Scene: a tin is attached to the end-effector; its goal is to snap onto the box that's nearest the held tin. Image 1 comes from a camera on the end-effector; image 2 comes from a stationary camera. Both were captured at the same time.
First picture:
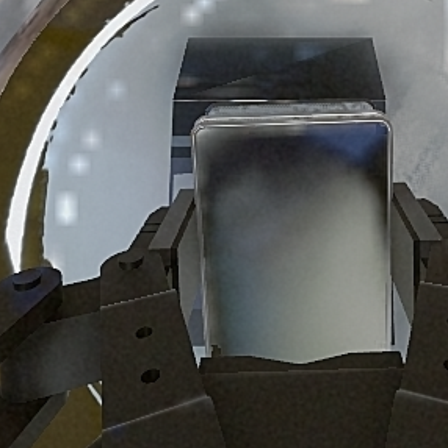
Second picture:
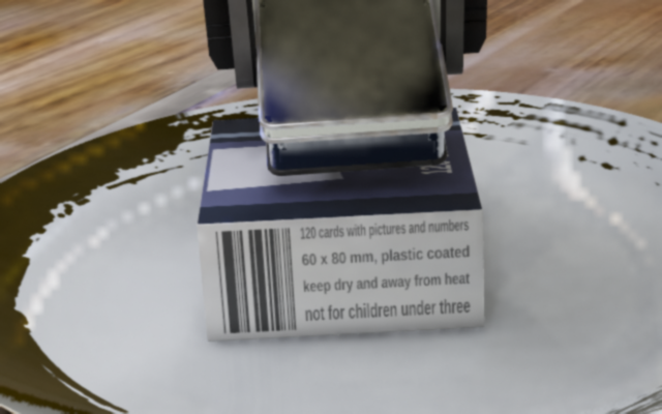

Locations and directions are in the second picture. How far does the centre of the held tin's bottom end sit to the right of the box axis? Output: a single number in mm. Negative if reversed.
4.7
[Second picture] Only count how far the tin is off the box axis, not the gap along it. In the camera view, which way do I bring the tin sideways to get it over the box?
To the left
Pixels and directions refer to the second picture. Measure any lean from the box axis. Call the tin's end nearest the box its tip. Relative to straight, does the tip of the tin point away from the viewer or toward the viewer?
away
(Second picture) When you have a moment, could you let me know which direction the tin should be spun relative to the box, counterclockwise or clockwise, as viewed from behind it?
Clockwise
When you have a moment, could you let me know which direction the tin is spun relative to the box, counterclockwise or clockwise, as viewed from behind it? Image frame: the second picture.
Counterclockwise
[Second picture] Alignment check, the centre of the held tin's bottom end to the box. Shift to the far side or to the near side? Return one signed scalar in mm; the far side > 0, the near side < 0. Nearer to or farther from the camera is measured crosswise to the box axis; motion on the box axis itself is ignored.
-5.3
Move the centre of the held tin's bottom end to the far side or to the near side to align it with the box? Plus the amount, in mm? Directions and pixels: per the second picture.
Near side, 5.3 mm
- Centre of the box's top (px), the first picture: [279, 216]
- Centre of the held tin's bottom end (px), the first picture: [293, 211]
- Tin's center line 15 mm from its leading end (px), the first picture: [294, 241]
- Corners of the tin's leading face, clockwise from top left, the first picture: [205, 101], [375, 96], [374, 312], [218, 317]
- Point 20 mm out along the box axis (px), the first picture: [278, 228]
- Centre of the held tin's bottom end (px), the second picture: [349, 86]
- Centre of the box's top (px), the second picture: [336, 160]
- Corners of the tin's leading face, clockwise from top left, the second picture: [259, 15], [421, 4], [448, 166], [267, 178]
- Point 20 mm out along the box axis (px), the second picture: [333, 96]
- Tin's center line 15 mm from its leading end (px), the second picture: [347, 46]
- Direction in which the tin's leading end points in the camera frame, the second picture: [0.04, 0.71, 0.70]
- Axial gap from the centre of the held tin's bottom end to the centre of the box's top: 20.9 mm
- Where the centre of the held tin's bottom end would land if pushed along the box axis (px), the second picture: [352, 152]
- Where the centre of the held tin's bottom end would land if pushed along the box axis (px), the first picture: [292, 200]
